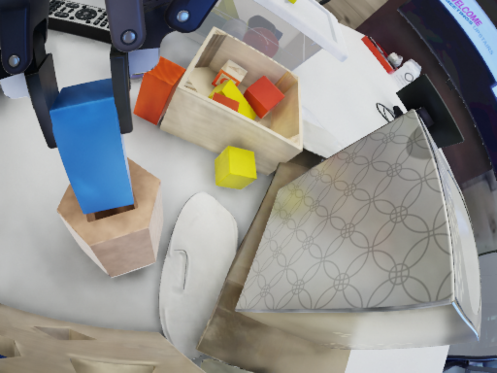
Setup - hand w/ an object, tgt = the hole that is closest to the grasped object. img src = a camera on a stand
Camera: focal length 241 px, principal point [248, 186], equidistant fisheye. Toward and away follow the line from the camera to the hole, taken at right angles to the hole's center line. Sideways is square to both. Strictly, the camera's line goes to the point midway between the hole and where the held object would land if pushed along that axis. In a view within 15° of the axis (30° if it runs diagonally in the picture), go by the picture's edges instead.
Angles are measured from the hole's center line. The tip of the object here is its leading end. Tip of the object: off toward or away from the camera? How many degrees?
Toward, 9°
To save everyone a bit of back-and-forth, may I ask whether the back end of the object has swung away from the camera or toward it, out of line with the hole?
Away
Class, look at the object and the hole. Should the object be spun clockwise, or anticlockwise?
anticlockwise
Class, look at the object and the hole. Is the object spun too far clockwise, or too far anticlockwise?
clockwise
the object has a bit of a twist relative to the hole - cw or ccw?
cw
